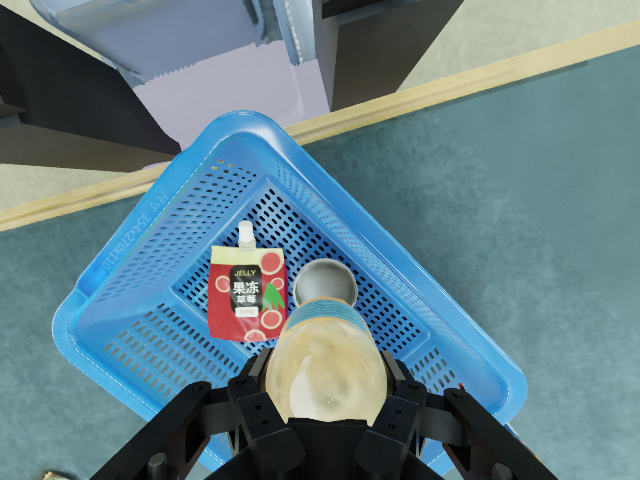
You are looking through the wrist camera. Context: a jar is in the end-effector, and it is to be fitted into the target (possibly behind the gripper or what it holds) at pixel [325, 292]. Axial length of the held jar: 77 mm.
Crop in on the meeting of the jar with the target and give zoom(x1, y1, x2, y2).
zoom(230, 190, 520, 480)
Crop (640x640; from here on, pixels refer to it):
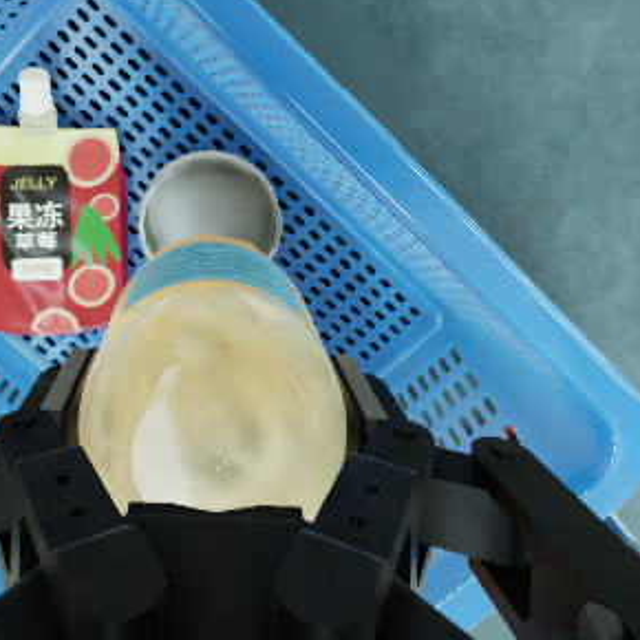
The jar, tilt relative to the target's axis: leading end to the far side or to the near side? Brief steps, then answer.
If it were straight, the jar would be seen about 31° from end-on
It's seen about 23° from end-on
Its rear end leans 31 - 23 = 8° to the near side, so its leading end points to the far side
Answer: far side
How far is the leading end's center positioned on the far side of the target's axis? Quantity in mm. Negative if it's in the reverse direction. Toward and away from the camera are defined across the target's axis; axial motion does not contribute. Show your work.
Leading end at [210, 321], target at [209, 226]
Gap along the axis ≈ 78.8 mm
Pushed straight in, it lands at [210, 233]
Its miss has a component of 7.1 px to the far side
Scale that way ≈ 1.94 px/mm
Offset = 7.1 / 1.94 = 3.7 mm
Answer: 3.7
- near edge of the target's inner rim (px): [209, 162]
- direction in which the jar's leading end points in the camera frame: [0.01, -0.06, 1.00]
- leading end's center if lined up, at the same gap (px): [210, 311]
